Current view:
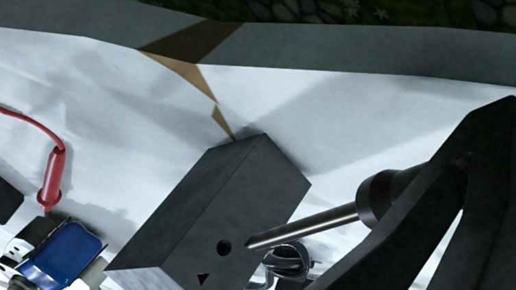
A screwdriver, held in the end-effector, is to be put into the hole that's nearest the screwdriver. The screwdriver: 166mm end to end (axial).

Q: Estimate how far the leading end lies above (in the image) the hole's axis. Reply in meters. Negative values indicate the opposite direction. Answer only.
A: -0.0001

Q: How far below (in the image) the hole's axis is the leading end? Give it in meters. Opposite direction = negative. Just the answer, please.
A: 0.0001

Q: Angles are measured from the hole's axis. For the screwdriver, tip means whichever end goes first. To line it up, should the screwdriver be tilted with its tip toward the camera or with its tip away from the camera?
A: Tilt it 9° with its tip toward the camera.

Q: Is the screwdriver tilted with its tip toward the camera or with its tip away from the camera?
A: It's tilted 9° with its tip away from the camera.

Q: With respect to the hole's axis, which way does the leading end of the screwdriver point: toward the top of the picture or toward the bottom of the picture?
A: Down

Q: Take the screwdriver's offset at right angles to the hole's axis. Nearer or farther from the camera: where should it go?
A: farther

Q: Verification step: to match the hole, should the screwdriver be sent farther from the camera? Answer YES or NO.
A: YES

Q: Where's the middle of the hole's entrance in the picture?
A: (224, 247)

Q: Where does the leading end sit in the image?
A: (246, 245)

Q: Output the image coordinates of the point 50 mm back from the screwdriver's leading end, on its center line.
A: (319, 222)

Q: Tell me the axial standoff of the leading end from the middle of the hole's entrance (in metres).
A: 0.0184 m

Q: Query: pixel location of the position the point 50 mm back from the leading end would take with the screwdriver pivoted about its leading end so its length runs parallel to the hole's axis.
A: (339, 236)

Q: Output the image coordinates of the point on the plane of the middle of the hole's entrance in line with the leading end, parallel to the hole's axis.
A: (218, 248)
